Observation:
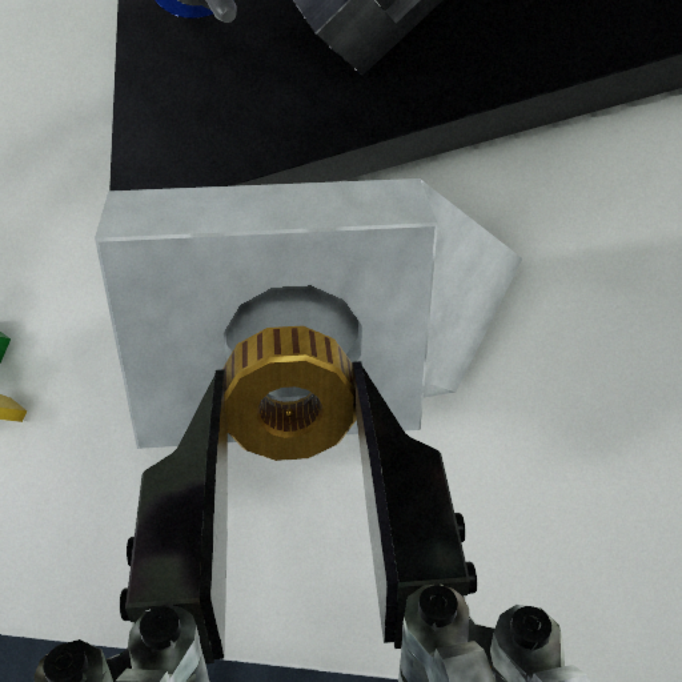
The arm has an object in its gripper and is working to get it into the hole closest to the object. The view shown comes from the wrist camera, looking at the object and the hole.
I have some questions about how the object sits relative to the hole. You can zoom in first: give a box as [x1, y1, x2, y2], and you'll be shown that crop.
[110, 150, 450, 490]
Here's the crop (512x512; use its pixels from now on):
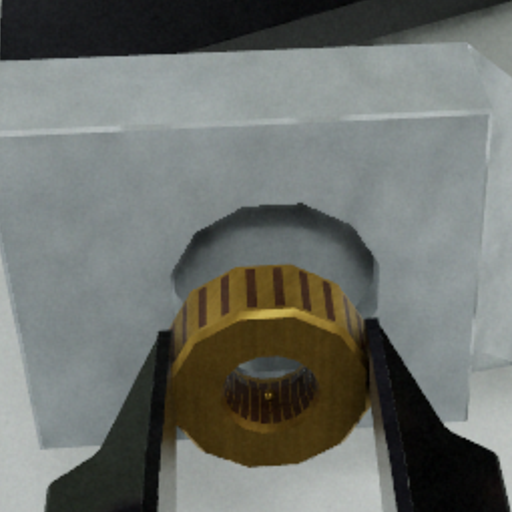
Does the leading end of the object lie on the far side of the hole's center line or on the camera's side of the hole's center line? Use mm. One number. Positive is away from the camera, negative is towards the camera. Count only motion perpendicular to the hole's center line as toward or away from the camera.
-5.2
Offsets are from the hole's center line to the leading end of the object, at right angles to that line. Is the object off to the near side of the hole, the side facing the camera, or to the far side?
near
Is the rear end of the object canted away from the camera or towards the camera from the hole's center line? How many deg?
1 degree towards
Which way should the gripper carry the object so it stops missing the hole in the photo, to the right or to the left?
It should carry it to the right.
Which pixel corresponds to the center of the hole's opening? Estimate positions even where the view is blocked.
[276, 292]
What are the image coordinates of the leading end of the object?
[266, 342]
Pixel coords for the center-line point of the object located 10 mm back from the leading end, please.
[269, 386]
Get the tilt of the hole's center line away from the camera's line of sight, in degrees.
37
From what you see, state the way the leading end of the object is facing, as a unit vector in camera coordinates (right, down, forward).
[-0.09, -0.57, 0.81]
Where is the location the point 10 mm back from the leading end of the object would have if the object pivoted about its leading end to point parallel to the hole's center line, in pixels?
[270, 387]
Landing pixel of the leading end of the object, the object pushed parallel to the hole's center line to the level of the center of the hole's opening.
[261, 266]
